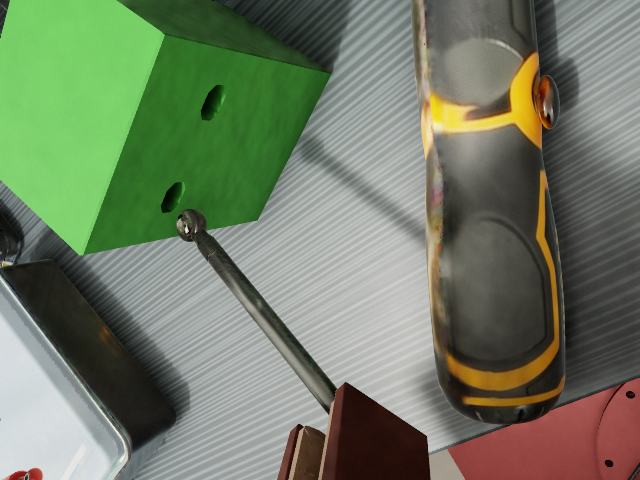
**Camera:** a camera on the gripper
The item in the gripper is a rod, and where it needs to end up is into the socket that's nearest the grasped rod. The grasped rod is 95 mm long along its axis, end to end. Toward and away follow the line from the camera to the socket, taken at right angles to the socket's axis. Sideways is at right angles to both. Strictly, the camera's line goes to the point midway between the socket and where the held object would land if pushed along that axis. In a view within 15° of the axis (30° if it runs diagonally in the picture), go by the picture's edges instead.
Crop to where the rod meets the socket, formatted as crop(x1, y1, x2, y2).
crop(150, 160, 310, 320)
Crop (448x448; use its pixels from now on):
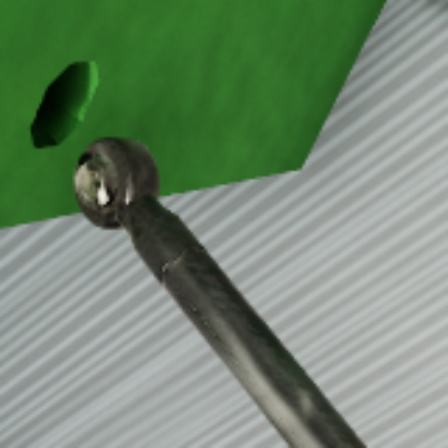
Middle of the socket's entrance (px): (64, 105)
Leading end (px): (91, 152)
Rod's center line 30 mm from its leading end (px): (254, 357)
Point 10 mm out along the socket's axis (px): (129, 159)
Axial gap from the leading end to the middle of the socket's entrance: 6 mm
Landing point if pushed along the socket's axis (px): (52, 119)
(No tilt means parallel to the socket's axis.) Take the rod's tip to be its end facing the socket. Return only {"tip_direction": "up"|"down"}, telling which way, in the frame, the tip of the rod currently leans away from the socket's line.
{"tip_direction": "up"}
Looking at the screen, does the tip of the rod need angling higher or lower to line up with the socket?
Lower
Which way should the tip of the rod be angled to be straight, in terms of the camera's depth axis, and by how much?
Toward the camera, 5°
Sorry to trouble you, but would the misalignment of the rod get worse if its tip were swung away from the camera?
Yes
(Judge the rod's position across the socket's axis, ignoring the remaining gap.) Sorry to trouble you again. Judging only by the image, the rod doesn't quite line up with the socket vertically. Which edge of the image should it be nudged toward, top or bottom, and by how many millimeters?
Top, 2 mm
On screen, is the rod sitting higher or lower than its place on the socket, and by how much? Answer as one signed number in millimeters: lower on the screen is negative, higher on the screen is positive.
-2 mm
